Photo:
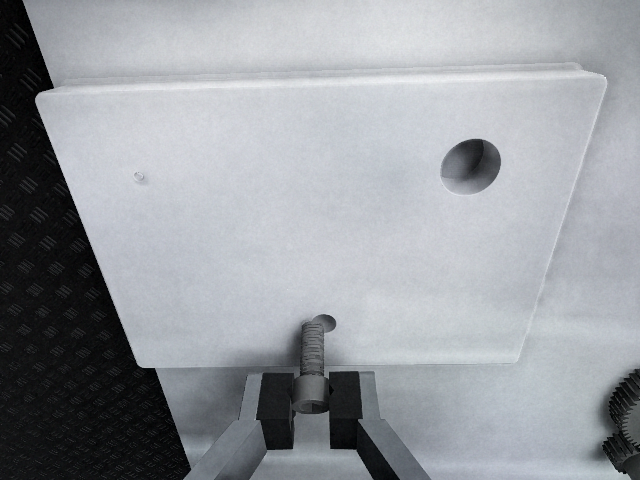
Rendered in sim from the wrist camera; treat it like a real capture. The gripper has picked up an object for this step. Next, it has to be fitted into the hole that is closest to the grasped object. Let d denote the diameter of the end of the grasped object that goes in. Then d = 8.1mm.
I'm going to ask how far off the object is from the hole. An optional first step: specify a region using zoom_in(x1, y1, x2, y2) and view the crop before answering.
zoom_in(240, 280, 370, 410)
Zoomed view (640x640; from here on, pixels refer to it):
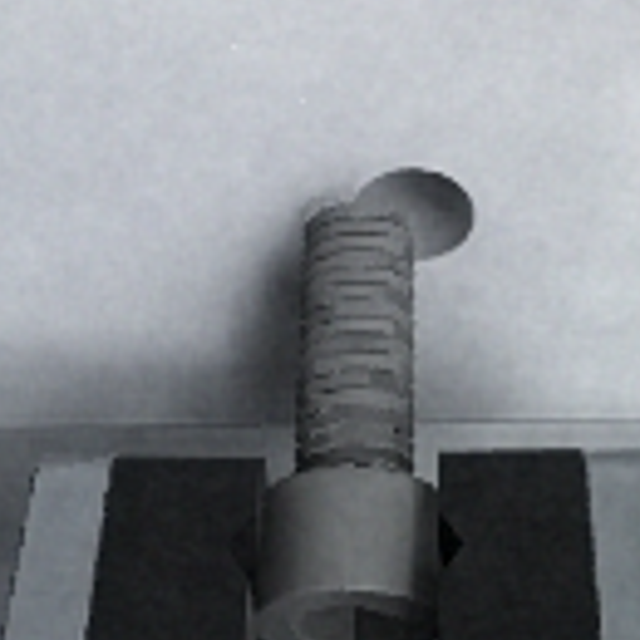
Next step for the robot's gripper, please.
Swing the object's tail end 17° towards the camera, pivoting on its leading end. Shift the object 4 mm right. Then slide it straight in.
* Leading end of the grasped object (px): [359, 232]
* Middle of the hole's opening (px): [412, 217]
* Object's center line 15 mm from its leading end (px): [354, 427]
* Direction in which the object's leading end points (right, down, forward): [0.01, -0.73, 0.68]
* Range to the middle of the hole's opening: 14.4 cm
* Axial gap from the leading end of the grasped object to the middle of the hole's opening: 2 mm
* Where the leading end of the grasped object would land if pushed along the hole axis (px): [360, 213]
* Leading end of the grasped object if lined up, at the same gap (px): [412, 235]
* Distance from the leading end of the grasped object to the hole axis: 4 mm
